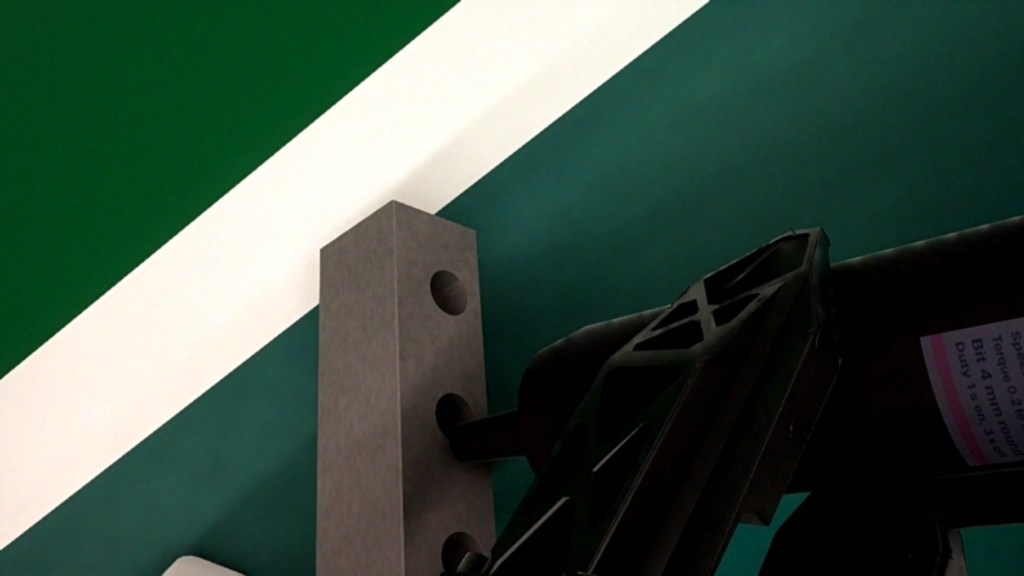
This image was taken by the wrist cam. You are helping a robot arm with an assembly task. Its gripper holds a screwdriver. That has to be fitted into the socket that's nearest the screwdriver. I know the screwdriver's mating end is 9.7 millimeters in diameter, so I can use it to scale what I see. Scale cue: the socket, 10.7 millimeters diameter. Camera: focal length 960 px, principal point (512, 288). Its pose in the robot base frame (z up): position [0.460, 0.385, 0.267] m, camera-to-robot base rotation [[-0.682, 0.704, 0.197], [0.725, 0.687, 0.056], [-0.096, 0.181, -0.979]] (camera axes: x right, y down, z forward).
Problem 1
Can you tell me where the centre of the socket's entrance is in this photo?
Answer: (455, 417)

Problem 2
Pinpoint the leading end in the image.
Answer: (462, 443)

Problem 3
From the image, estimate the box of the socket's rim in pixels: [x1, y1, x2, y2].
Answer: [435, 393, 474, 443]

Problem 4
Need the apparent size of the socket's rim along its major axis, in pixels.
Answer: 52 px

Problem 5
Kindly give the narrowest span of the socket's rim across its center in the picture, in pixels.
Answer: 37 px

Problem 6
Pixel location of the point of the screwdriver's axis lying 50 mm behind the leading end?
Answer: (675, 405)

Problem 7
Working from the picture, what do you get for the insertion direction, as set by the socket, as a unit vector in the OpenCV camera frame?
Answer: [-0.68, 0.36, 0.64]

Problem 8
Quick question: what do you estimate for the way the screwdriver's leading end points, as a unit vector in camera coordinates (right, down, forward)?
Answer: [-0.77, 0.23, 0.60]

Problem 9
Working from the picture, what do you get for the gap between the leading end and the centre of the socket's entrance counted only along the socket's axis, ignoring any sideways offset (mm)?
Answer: 1 mm

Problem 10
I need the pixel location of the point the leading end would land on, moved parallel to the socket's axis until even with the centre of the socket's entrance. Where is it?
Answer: (458, 444)

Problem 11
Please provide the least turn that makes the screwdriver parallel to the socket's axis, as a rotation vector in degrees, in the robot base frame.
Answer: [4, 0, 8]

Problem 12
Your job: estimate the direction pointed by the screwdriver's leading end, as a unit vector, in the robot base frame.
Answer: [0.80, -0.36, -0.47]

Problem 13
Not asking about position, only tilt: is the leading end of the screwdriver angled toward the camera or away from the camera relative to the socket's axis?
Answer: toward

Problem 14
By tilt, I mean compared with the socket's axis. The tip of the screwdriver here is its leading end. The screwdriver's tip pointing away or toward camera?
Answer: toward

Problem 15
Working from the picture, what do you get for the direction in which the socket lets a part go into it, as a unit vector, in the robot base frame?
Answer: [0.84, -0.22, -0.49]

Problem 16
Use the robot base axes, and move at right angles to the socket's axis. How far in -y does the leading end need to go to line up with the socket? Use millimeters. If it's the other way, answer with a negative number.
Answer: 4

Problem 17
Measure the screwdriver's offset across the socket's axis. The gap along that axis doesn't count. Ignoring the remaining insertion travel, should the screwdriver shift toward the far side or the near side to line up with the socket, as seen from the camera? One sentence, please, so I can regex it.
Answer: It should shift toward the far side.

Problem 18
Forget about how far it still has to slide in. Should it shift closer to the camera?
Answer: No

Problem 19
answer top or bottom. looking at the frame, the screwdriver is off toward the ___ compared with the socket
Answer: bottom
